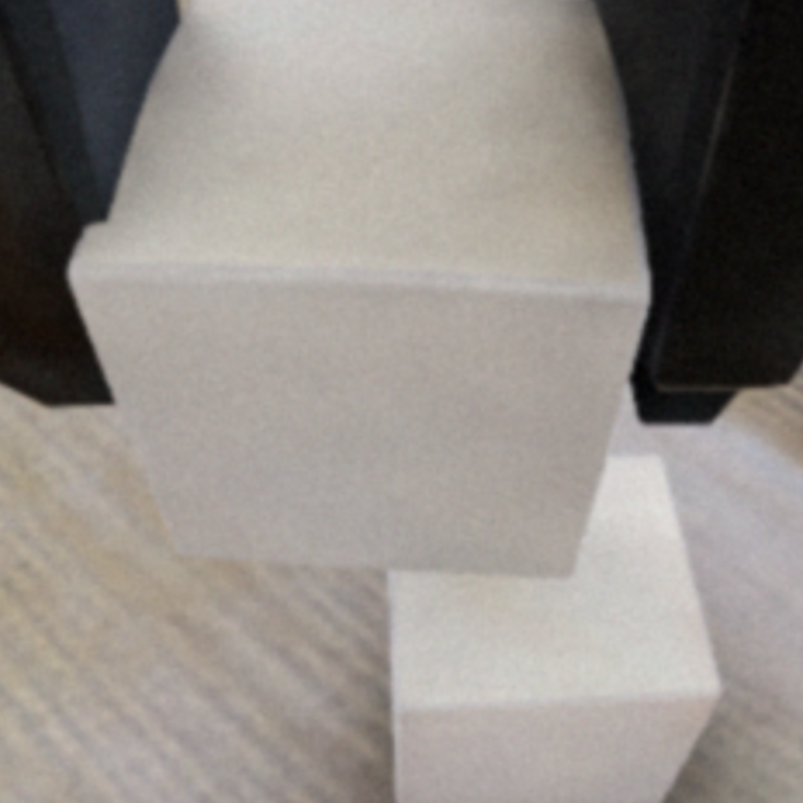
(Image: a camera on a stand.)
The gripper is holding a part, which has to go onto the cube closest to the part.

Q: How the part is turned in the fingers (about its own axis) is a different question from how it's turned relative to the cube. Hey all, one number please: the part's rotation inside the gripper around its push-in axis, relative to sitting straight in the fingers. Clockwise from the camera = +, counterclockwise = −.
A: 5°
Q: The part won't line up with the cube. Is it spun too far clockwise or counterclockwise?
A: It's spun 6° too far clockwise.
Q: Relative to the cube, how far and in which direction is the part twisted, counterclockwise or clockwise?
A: It's twisted 6° clockwise.
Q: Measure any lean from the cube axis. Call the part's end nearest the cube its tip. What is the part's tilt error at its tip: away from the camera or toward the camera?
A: The tip is off by 9° away from the camera.
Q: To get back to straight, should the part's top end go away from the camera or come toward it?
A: Away
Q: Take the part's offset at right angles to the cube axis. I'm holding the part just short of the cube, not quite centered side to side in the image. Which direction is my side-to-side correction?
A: Rightward.
